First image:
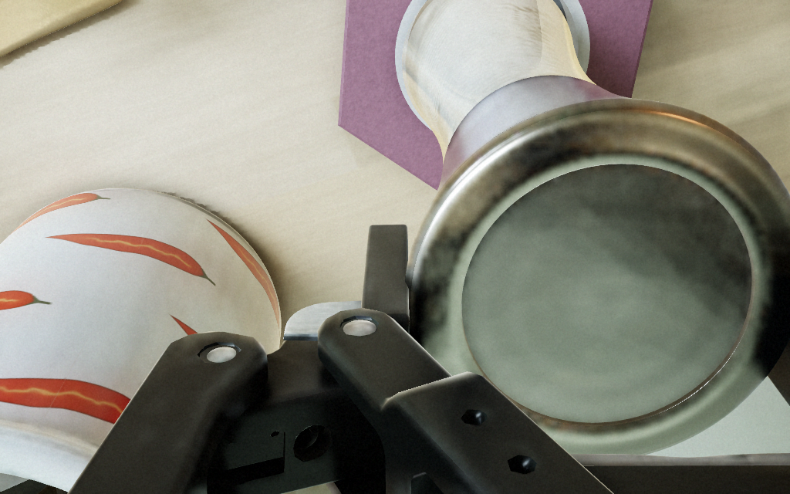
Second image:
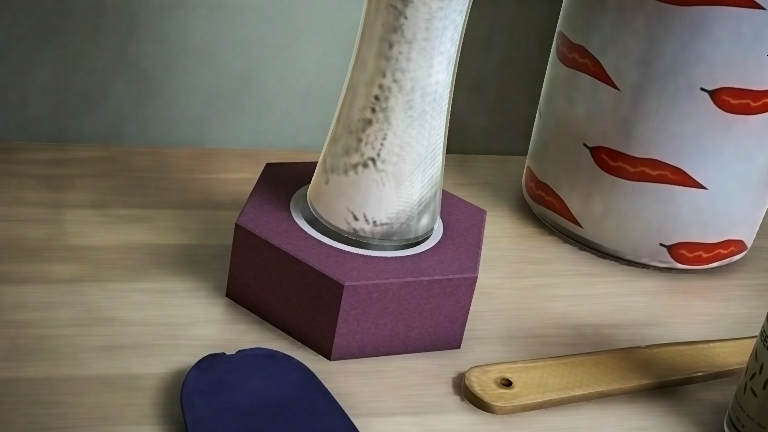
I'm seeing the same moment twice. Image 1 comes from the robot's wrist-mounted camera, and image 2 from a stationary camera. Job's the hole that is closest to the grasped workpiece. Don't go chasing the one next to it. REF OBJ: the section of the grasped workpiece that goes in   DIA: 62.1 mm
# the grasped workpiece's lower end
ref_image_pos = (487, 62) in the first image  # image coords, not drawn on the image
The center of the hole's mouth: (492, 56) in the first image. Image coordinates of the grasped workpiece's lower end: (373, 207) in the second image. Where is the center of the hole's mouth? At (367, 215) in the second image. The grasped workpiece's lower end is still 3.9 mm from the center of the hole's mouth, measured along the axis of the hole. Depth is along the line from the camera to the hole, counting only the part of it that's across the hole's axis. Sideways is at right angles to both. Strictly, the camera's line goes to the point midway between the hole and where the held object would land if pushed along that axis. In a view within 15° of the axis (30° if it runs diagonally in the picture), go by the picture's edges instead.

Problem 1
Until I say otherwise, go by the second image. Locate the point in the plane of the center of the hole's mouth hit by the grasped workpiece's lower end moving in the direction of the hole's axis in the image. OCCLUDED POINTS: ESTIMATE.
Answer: (371, 214)
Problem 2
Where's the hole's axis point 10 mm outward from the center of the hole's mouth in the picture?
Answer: (370, 196)
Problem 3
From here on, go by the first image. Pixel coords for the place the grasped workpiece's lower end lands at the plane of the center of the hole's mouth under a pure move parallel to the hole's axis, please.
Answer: (486, 59)
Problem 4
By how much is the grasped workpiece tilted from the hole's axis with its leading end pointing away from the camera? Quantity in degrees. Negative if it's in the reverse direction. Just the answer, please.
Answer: 3
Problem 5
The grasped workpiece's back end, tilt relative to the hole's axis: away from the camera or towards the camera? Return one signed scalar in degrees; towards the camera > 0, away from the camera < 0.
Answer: 3
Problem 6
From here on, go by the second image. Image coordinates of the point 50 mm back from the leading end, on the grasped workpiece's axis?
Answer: (394, 111)
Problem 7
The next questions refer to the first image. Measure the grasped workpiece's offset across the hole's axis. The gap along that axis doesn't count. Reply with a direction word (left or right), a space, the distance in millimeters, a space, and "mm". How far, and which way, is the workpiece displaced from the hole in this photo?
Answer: left 2.5 mm
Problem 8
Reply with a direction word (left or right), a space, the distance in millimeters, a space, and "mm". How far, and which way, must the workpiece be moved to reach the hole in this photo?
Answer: right 2.5 mm
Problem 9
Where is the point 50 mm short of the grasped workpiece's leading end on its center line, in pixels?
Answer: (503, 95)
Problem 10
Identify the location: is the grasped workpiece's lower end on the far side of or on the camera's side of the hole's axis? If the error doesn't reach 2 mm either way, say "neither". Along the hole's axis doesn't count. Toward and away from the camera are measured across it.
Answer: neither
